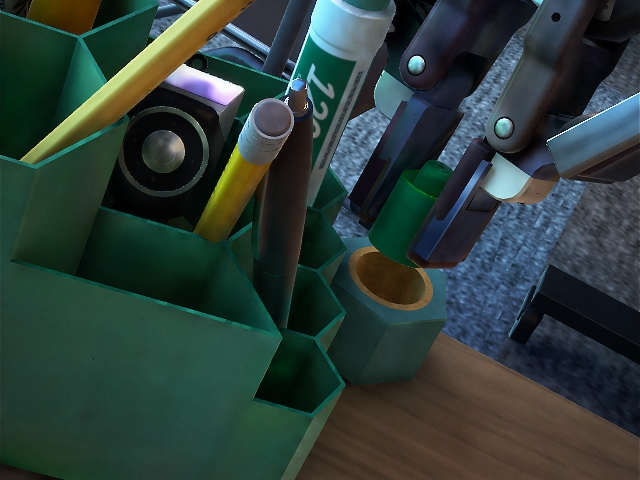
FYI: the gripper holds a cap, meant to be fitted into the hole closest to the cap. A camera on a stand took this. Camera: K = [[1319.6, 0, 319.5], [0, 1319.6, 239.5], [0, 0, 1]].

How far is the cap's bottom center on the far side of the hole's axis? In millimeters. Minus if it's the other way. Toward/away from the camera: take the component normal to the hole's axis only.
-1.9

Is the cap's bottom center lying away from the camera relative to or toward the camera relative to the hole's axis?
Toward

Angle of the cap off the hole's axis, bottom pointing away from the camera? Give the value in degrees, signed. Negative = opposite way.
-13

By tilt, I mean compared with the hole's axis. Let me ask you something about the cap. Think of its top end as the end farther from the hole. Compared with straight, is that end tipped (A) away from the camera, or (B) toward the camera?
A

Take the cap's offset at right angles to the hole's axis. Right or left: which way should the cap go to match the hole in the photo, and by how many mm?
Right, 1.7 mm
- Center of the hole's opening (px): (391, 277)
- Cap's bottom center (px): (399, 249)
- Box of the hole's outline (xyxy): [355, 251, 425, 304]
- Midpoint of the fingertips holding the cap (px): (401, 238)
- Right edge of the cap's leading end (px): (430, 264)
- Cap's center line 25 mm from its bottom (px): (438, 172)
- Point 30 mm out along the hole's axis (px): (432, 198)
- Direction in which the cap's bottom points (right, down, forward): [-0.40, 0.83, 0.39]
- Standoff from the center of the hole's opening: 11.4 mm
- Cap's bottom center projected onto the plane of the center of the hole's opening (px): (383, 278)
